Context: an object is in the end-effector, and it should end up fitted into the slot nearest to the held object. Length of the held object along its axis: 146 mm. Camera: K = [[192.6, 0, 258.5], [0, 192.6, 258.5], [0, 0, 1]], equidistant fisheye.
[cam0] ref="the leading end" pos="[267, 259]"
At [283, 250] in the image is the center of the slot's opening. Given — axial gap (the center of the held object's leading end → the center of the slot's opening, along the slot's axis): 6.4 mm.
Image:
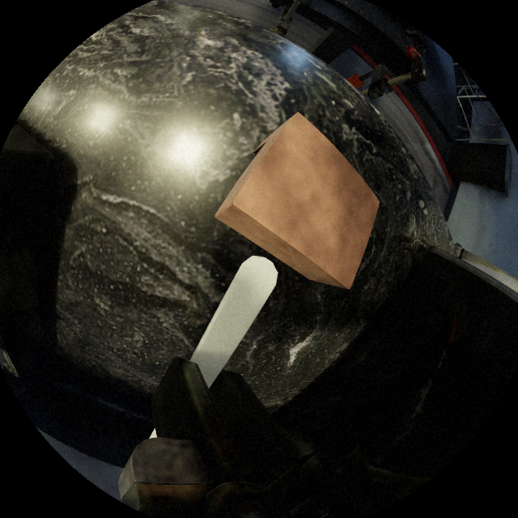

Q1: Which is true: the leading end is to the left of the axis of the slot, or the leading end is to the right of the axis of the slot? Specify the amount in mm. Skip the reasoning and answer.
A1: 2.9 mm left
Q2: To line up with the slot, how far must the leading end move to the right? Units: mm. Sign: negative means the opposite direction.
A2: 2.9
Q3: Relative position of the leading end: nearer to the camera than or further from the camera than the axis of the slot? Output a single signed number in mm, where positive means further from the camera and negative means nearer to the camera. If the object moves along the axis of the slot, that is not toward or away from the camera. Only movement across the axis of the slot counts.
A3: -6.0
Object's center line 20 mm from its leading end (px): [235, 318]
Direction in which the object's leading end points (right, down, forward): [0.48, -0.87, 0.14]
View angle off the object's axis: 81°
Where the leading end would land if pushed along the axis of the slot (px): [277, 241]
